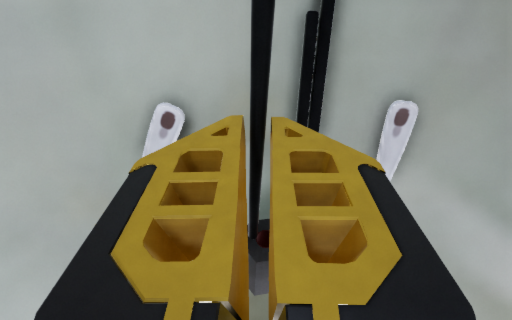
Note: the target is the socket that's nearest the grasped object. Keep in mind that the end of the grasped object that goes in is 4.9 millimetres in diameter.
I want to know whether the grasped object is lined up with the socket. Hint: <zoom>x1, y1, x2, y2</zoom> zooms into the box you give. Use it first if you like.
<zoom>210, 190, 310, 290</zoom>
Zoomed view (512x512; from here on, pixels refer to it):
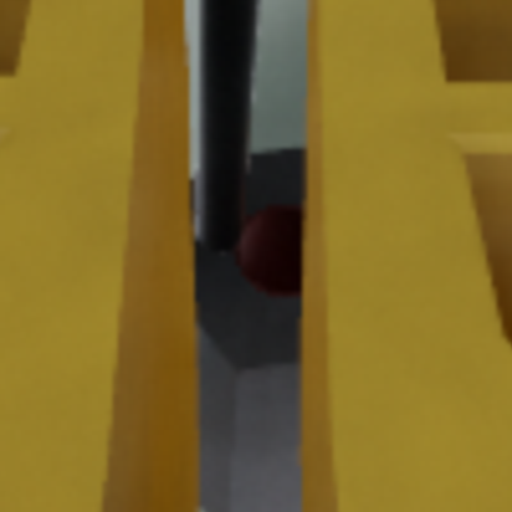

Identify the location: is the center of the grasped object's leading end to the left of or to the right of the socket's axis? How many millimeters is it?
Left, 6.3 mm

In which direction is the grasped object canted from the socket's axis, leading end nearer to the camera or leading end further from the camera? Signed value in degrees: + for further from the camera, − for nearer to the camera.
-6

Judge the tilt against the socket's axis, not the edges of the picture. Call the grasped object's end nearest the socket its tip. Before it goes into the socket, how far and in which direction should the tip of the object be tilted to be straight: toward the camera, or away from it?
6° away from the camera

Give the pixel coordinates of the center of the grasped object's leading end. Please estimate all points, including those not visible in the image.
(219, 239)

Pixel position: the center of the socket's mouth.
(285, 249)

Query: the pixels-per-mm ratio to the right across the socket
10.4

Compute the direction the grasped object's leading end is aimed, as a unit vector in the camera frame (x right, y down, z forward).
[-0.03, 0.77, 0.63]

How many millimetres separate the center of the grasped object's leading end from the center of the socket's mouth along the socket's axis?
1.4 mm

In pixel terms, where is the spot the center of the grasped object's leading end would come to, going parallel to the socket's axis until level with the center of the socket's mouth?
(219, 247)
